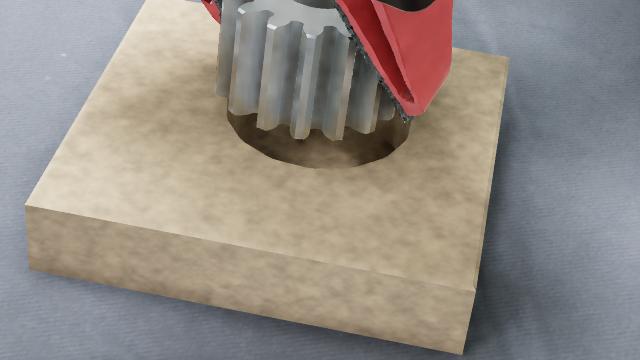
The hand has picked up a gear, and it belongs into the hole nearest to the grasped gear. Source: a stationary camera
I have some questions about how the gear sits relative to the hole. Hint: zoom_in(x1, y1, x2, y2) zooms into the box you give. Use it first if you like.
zoom_in(120, 0, 460, 340)
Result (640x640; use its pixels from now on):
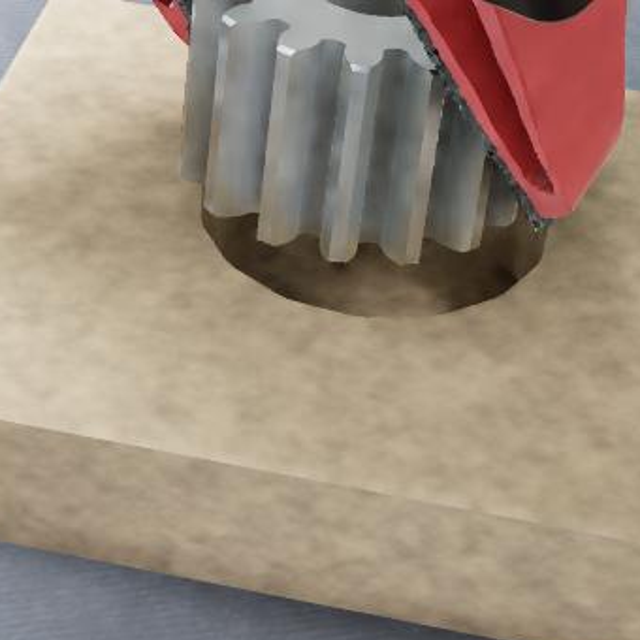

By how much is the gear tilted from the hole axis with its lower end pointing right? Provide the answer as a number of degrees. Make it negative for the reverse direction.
-2

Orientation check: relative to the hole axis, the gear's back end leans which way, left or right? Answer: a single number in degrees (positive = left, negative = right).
-2

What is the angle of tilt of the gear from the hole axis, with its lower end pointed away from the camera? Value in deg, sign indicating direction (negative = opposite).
-4

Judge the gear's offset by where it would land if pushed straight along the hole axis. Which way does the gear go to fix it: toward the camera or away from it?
Toward the camera, 1 mm.
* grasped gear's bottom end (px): [350, 172]
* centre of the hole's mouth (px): [374, 210]
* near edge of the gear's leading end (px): [341, 265]
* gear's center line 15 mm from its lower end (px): [365, 63]
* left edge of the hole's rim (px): [199, 192]
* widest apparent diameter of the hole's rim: 349 px
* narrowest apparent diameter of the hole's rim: 201 px
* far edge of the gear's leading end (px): [359, 90]
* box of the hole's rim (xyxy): [201, 115, 549, 317]
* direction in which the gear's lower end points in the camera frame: [-0.12, 0.82, 0.55]
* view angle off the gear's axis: 60 degrees
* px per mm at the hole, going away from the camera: 4.7
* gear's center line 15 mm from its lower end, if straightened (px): [361, 67]
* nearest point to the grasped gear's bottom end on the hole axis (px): [377, 180]
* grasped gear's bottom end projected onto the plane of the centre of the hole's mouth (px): [348, 202]
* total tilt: 5 degrees
